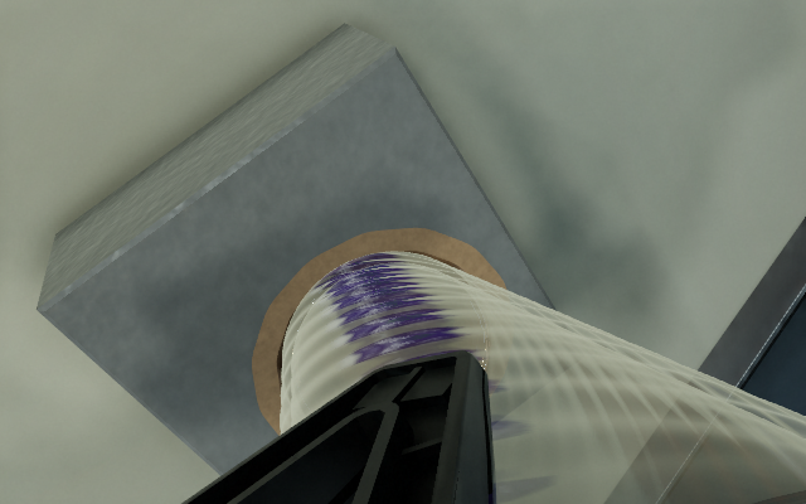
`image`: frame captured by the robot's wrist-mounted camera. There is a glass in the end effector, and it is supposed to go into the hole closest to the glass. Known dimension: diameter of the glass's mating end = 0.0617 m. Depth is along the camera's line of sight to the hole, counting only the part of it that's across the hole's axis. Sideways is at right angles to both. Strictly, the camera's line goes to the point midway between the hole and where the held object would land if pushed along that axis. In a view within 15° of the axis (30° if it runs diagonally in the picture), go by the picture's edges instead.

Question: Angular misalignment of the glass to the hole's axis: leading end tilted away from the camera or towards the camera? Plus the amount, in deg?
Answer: 12 degrees away
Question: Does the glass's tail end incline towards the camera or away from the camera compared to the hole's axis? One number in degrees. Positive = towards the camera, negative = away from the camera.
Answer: 12
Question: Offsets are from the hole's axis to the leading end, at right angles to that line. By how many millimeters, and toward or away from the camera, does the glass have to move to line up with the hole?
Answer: 4.5 mm away from the camera.
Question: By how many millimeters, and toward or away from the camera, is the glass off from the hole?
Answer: 4.5 mm toward the camera.
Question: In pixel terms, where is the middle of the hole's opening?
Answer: (389, 355)
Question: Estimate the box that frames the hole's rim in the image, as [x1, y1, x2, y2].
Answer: [278, 251, 493, 449]
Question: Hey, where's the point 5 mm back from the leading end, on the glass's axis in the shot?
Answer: (392, 360)
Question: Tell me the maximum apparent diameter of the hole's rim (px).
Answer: 227
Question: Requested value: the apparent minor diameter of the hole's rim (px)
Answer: 186
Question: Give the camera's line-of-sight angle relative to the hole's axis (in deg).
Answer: 35
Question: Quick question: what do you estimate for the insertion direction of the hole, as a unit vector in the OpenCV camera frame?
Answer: [-0.31, -0.38, 0.87]
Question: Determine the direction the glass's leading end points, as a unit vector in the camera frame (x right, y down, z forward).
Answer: [-0.23, -0.20, 0.95]
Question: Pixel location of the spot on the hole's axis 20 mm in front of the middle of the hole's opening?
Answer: (412, 394)
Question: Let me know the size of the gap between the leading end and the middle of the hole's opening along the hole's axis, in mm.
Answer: 5.6
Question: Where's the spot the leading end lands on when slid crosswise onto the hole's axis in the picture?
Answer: (395, 365)
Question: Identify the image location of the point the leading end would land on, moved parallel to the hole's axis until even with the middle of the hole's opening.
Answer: (382, 344)
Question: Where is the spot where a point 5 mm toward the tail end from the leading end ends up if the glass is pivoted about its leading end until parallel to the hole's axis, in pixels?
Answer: (394, 363)
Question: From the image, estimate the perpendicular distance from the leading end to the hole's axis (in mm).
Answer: 4.5
